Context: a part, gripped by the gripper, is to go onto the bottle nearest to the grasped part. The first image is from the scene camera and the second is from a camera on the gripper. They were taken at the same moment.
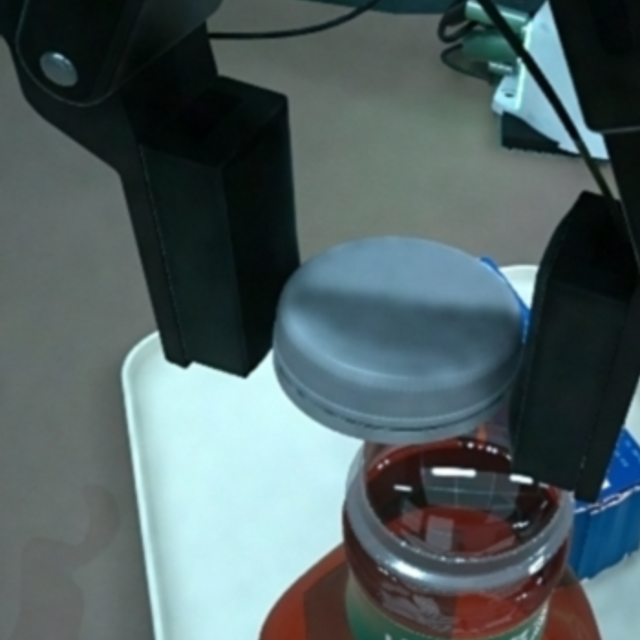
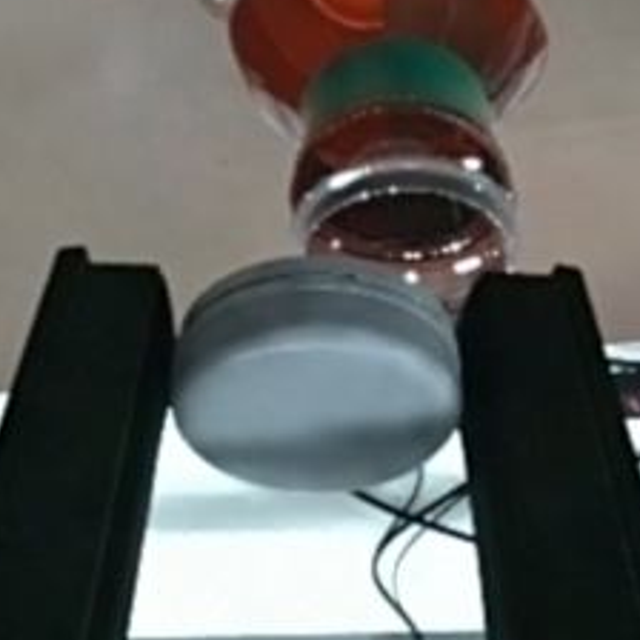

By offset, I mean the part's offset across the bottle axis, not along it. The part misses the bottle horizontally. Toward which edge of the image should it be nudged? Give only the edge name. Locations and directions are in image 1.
right

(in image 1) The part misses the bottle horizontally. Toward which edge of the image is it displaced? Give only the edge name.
left

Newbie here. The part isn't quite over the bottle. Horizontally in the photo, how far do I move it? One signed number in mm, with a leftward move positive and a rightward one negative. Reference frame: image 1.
-13.0 mm

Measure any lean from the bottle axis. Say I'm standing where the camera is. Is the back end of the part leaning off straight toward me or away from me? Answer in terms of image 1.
Away

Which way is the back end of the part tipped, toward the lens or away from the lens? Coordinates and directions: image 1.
Away from the lens

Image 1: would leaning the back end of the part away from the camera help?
no

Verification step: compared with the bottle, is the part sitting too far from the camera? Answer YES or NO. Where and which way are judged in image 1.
YES

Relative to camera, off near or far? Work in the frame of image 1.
Far

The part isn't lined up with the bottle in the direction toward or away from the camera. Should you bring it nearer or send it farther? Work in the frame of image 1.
Nearer

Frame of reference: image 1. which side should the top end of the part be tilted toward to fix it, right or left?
left

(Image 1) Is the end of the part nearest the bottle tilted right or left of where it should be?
left
